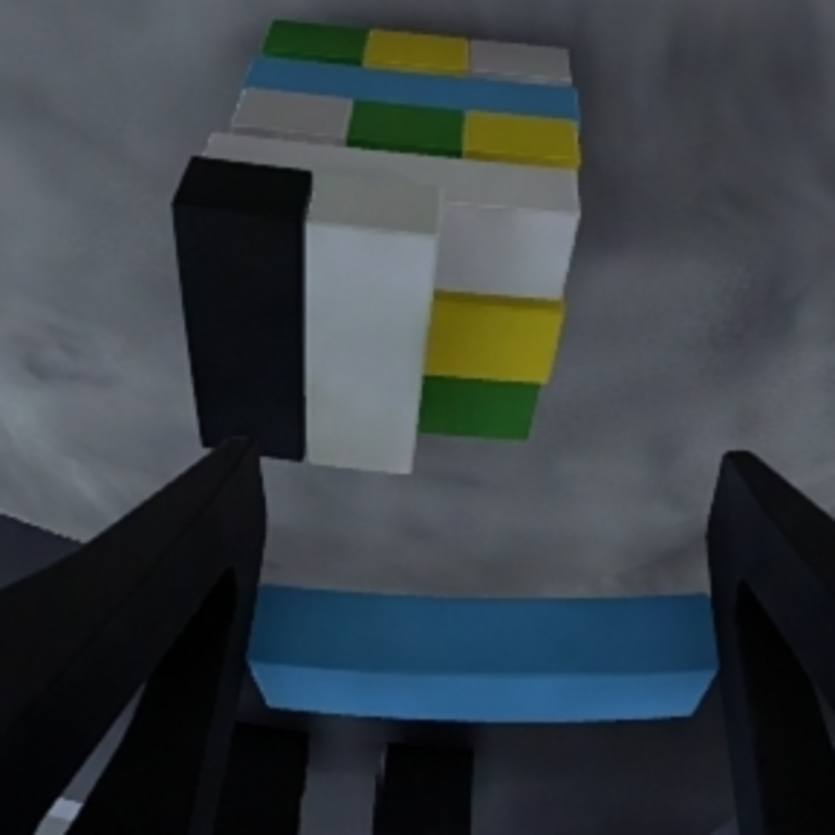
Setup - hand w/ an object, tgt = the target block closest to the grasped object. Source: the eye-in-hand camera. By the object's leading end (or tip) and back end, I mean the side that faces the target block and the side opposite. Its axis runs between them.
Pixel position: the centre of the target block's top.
(490, 346)
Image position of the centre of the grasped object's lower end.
(483, 624)
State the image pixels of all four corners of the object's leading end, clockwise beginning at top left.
(258, 581), (710, 590), (685, 645), (278, 637)
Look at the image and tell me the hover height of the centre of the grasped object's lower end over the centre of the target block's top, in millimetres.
44.6 mm
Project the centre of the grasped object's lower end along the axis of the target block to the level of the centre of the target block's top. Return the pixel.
(487, 354)
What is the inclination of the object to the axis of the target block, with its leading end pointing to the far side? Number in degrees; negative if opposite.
-1
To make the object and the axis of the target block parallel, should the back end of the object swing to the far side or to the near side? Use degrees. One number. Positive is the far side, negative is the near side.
-1
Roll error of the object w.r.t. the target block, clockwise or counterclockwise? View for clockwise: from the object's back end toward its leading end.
Counterclockwise
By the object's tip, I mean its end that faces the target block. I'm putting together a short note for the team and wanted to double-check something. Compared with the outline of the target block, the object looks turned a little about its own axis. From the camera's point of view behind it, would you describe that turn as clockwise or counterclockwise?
Counterclockwise
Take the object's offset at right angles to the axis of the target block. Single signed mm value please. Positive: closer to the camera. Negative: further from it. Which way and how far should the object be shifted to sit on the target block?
2.0
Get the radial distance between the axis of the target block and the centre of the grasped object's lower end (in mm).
2.0 mm
